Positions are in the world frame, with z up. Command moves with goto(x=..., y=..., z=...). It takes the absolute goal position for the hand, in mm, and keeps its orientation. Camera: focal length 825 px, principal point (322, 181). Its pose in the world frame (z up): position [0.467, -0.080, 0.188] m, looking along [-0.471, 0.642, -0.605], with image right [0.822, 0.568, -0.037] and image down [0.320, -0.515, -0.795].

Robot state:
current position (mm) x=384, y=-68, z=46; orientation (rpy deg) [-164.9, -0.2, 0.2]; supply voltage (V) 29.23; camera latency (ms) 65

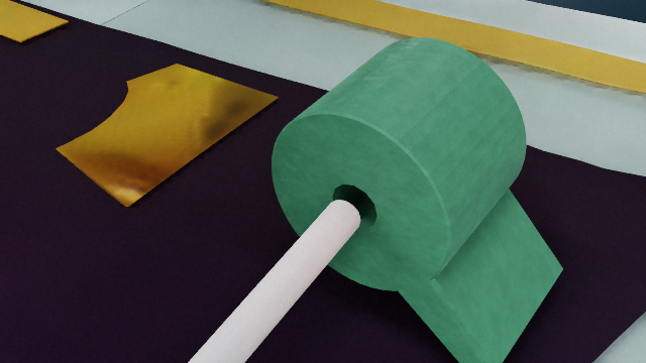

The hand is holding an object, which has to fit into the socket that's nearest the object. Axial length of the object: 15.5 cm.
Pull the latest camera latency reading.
65 ms
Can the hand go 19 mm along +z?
goto(x=384, y=-68, z=65)
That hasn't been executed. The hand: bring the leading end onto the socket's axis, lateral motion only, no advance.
goto(x=384, y=-68, z=46)
